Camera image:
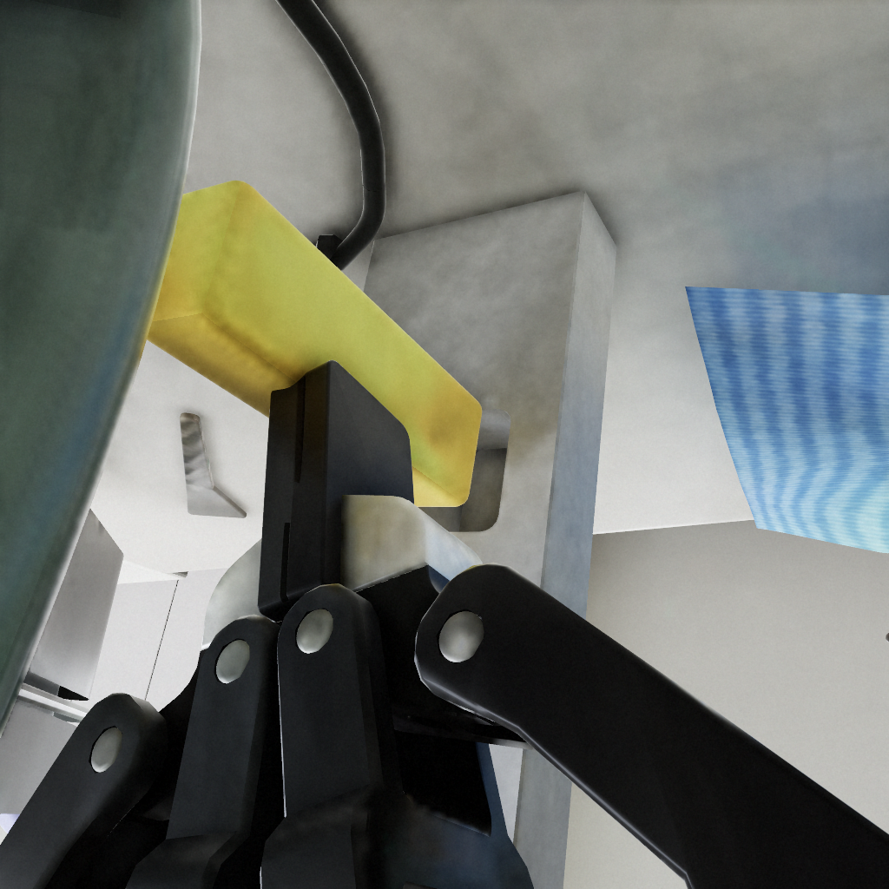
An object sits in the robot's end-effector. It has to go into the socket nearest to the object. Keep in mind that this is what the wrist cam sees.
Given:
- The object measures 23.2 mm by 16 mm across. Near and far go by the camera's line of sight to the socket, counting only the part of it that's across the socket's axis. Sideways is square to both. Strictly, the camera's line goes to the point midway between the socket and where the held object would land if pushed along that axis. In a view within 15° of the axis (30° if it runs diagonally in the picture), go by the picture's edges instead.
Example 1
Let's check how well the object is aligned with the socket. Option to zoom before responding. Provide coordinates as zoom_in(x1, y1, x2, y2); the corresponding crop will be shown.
zoom_in(130, 190, 600, 660)
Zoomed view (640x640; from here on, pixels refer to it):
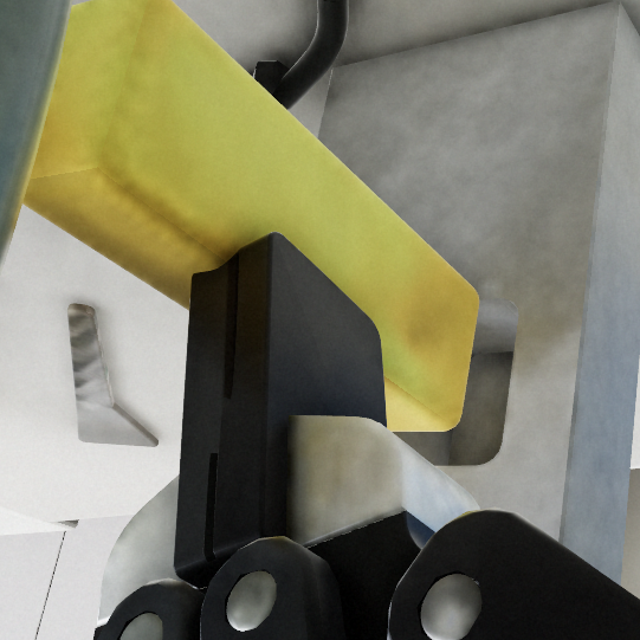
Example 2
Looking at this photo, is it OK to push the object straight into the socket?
Yes. It's lined up and straight, so push it straight in.
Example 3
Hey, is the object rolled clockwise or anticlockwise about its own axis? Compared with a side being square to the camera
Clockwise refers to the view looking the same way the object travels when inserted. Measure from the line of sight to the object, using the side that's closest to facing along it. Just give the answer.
Anticlockwise
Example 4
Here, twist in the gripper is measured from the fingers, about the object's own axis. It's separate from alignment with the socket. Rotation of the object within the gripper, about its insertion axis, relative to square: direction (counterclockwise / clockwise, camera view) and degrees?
clockwise, 19°
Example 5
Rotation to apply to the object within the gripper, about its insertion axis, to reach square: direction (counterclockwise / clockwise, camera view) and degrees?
counterclockwise, 19°
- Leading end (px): [431, 364]
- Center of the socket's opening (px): [451, 381]
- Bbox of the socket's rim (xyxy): [381, 295, 521, 467]
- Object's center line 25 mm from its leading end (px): [339, 292]
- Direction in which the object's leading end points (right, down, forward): [0.49, 0.39, 0.78]
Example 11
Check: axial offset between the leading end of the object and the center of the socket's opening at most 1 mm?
No
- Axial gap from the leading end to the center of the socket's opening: 6 mm
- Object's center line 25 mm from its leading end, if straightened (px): [339, 289]
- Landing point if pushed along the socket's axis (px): [450, 380]
